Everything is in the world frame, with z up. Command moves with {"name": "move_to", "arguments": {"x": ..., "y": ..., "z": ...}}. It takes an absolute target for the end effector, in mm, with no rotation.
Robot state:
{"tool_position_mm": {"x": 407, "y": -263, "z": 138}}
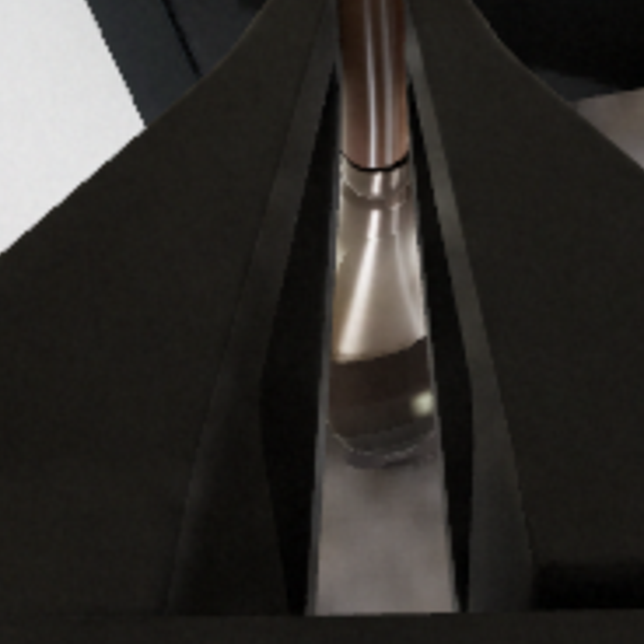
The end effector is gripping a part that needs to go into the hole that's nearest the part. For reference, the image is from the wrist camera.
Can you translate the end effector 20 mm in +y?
{"name": "move_to", "arguments": {"x": 407, "y": -243, "z": 138}}
